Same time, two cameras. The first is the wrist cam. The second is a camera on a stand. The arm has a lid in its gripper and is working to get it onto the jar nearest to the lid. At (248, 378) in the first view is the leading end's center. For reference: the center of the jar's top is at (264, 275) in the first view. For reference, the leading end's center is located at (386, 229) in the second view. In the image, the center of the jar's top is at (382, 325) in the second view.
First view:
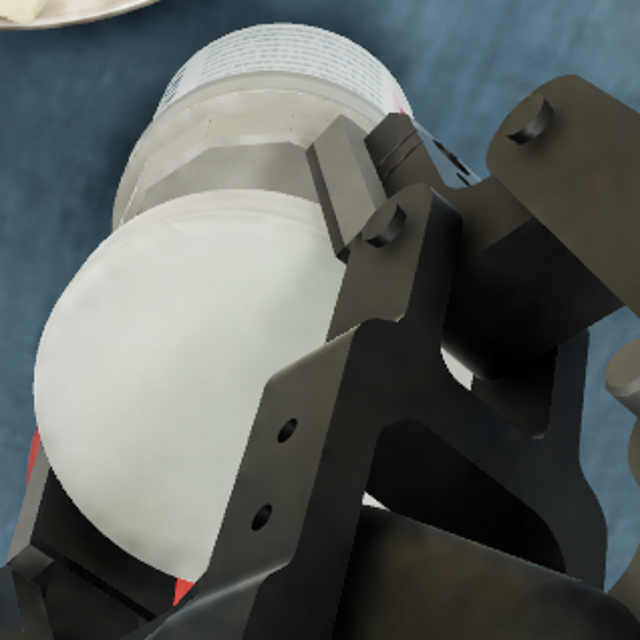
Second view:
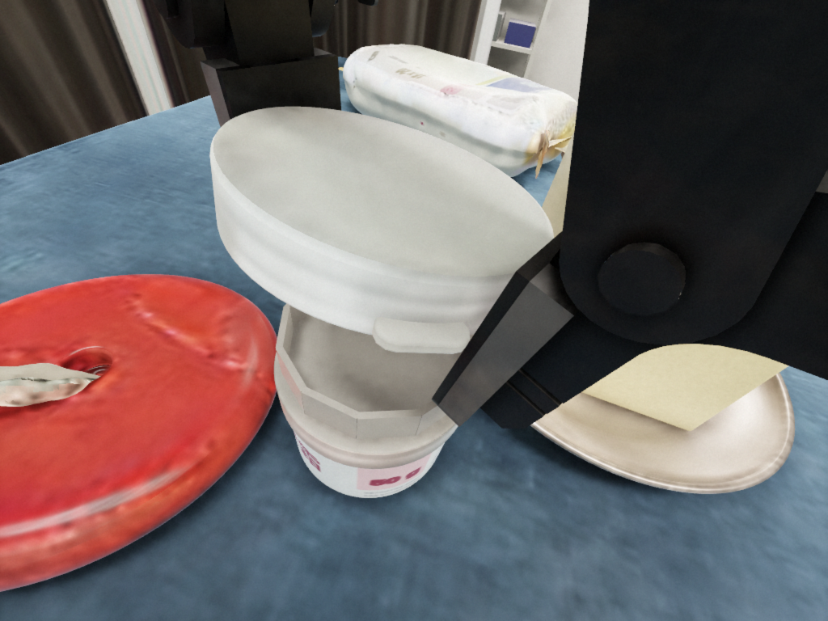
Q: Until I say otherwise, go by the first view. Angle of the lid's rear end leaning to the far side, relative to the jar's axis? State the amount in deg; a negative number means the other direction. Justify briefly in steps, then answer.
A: If it were straight, the lid would be seen about 35° from end-on
It's seen about 27° from end-on
Its rear end leans 35 - 27 = 8° to the near side, so its leading end points to the far side
=> -8
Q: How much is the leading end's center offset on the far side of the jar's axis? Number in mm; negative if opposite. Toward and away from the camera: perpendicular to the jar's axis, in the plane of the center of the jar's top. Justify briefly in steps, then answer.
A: The first view: leading end at (248, 378), jar at (264, 275)
The second view: leading end at (386, 229), jar at (382, 325)
Let g be the gap along the axis, d the offset away from the first view's camera, and s the offset to the right in the first view
s ≈ -0.1 mm
In the first view it looks 13.7 mm out along the axis: 0.5 g + 0.87 d = 13.7
In the second view it looks 16.9 mm out along the axis: 0.66 g + 0.08 d - 0.74 s = 16.9
Solving: g = 25.4 mm, d = 1.2 mm
=> 1.2
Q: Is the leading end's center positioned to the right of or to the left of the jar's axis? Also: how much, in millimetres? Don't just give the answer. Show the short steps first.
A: Leading end at (248, 378), jar at (264, 275)
Gap along the axis ≈ 25.2 mm
Pushed straight on, it lands at (262, 282)
Its miss has a component of 0.8 px left
Scale that way ≈ 6.75 px/mm
Offset = 0.8 / 6.75 = 0.1 mm
=> left, 0.1 mm
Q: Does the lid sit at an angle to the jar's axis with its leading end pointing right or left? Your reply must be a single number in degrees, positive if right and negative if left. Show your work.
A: Leading end at (248, 378)
10 mm back along its center line: (237, 412)
If it were straight, that would be at (241, 423)
The difference has a component of 6.0 px left
At about 8.03 px/mm, that's 6.0 / 8.03 = 0.7 mm
Its rear end leans asin(0.7 / 10) = 4° that way, so its leading end points right
=> 4
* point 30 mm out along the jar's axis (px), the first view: (247, 391)
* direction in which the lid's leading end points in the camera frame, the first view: [0.15, -0.35, 0.92]
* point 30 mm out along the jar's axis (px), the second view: (395, 207)
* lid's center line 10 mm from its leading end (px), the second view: (400, 175)
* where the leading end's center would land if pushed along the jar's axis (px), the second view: (377, 324)
